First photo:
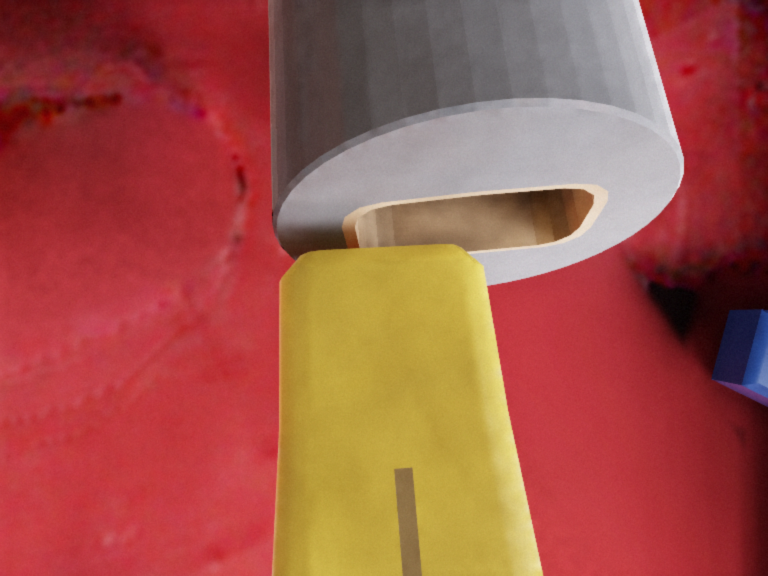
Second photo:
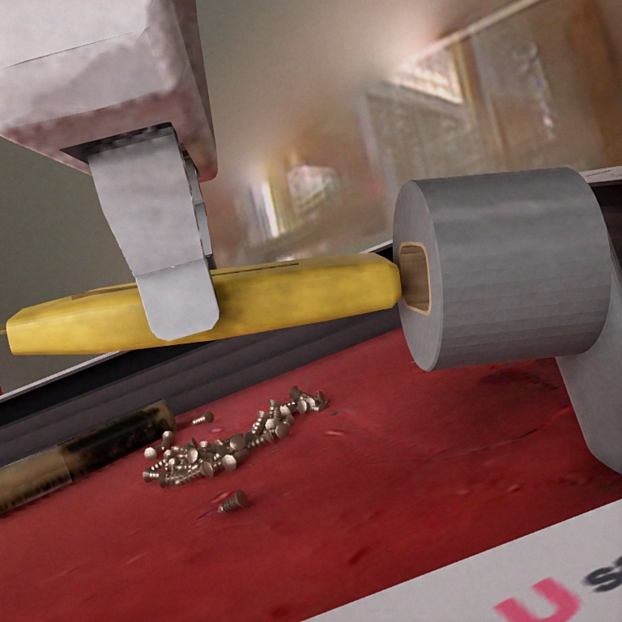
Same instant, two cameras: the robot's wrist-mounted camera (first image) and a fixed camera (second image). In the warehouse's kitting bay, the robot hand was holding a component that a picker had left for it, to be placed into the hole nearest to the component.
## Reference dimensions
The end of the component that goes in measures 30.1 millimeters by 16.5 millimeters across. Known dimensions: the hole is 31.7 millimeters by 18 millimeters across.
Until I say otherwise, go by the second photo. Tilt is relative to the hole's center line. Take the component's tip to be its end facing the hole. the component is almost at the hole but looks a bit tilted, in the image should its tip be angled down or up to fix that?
its tip should be angled down.
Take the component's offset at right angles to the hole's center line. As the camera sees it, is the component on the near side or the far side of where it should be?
the far side
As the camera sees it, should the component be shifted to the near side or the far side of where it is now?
the near side
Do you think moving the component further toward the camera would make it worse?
No
